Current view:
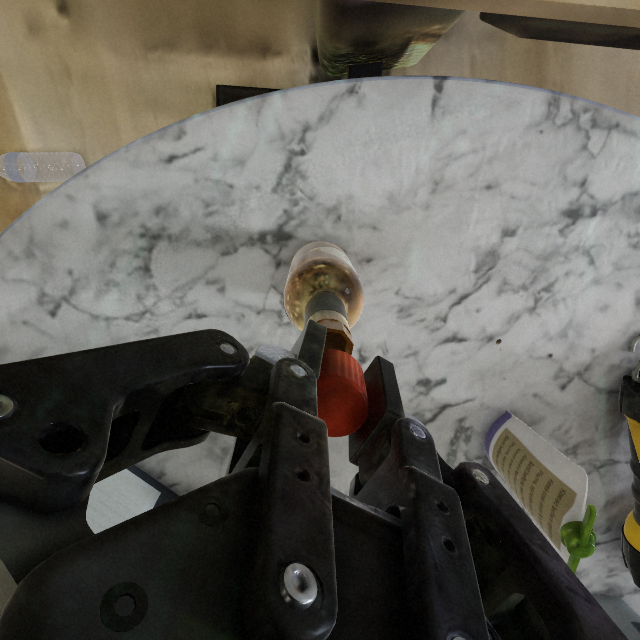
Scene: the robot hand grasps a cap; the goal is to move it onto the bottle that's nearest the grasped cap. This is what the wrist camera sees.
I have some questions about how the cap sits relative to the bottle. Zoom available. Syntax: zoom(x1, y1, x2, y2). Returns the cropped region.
zoom(270, 290, 420, 440)
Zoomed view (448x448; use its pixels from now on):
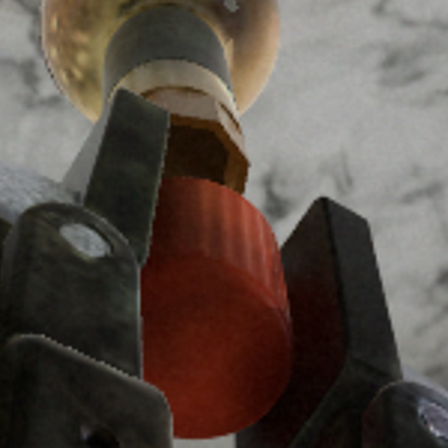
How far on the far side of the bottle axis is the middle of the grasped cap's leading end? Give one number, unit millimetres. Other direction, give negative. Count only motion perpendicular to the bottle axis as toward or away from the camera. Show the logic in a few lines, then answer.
Leading end at [186, 262], bottle at [180, 177]
Gap along the axis ≈ 19.2 mm
Pushed straight on, it lands at [180, 202]
Its miss has a component of 24.5 px to the far side
Scale that way ≈ 6.95 px/mm
Offset = 24.5 / 6.95 = 3.5 mm
Answer: +3.5
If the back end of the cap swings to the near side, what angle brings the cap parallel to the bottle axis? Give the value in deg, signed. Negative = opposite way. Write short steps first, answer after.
If it were straight, the cap would be seen about 25° from end-on
It's seen about 31° from end-on
Its back end leans 31 - 25 = 6° to the far side, so its leading end points to the near side
Answer: +6
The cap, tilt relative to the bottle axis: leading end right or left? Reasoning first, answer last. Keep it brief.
Leading end at [186, 262]
20 mm back along its center line: [181, 361]
If it were straight, that would be at [195, 342]
The difference has a component of 16.4 px left
At about 9.56 px/mm, that's 16.4 / 9.56 = 1.7 mm
Its back end leans asin(1.7 / 20) = 5° that way, so its leading end points right
Answer: Right
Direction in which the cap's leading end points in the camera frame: [0.06, -0.39, 0.92]
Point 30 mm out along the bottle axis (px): [191, 273]
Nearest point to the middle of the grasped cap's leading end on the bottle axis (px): [186, 234]
